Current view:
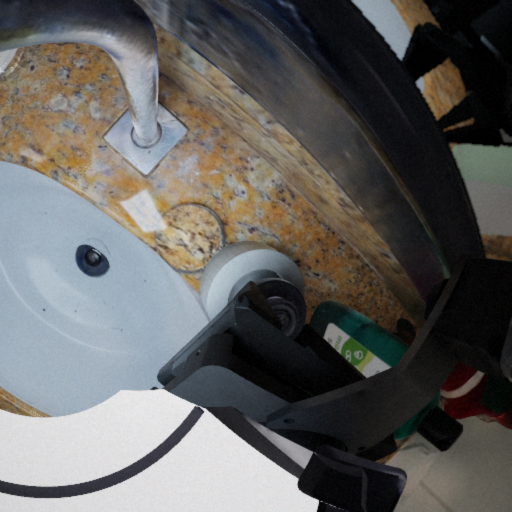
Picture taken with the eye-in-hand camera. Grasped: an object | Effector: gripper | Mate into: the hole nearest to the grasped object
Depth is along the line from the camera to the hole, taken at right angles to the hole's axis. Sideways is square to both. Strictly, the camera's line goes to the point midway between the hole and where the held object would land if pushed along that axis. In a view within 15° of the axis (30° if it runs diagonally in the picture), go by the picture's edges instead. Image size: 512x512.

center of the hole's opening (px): (259, 300)
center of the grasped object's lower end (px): (271, 313)
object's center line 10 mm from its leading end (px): (275, 317)
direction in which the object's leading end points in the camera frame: [-0.26, -0.03, 0.97]
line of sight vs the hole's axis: 32 degrees
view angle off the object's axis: 23 degrees
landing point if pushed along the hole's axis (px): (259, 300)
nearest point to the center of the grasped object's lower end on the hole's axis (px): (271, 313)
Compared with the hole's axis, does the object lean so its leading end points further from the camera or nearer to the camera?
further
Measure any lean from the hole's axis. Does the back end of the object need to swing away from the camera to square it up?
Yes
